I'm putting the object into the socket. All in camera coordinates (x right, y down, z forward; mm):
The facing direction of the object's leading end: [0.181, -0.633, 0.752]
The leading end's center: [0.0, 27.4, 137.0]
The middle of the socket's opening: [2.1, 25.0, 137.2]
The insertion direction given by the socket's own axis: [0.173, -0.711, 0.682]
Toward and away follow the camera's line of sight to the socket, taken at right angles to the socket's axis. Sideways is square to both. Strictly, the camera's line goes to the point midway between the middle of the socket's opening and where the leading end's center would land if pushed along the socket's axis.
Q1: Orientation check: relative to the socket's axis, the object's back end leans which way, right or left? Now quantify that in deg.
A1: 1° left
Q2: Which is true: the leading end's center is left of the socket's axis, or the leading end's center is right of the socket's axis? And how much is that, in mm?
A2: 2 mm left
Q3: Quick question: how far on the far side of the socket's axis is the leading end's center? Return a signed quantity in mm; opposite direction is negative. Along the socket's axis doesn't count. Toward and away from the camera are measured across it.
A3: 2
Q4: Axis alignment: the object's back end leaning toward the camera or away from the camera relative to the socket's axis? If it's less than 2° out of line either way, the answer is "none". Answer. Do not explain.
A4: toward
